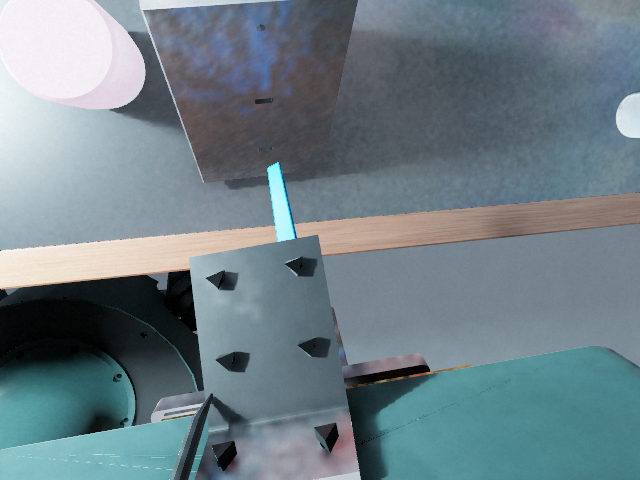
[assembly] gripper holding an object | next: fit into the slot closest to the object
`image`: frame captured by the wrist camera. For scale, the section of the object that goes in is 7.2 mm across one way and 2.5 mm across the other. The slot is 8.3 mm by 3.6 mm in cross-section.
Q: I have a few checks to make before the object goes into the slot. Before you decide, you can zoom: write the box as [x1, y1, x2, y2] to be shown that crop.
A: [180, 50, 380, 250]
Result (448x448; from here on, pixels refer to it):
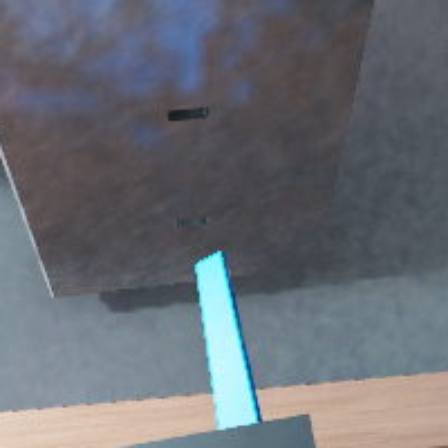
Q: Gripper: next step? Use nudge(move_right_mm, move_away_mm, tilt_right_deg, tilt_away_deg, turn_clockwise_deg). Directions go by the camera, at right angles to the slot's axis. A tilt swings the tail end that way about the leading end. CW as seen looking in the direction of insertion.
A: nudge(0.2, -3.7, -1, -6, 26)
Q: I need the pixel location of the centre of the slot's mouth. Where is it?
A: [188, 114]
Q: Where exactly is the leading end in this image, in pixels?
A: [210, 256]
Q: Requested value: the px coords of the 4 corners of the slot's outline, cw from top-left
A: [167, 111], [208, 107], [208, 117], [167, 121]
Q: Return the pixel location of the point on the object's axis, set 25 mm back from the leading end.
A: [232, 378]
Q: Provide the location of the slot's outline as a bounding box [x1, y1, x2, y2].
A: [167, 107, 208, 121]
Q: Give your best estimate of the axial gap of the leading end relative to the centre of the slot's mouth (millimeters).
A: 29.7 mm
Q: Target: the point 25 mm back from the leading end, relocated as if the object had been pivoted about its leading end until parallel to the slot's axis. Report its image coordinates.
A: [229, 375]
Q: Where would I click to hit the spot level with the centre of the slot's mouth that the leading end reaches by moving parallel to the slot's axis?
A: [188, 125]
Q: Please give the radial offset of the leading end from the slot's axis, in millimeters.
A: 3.7 mm
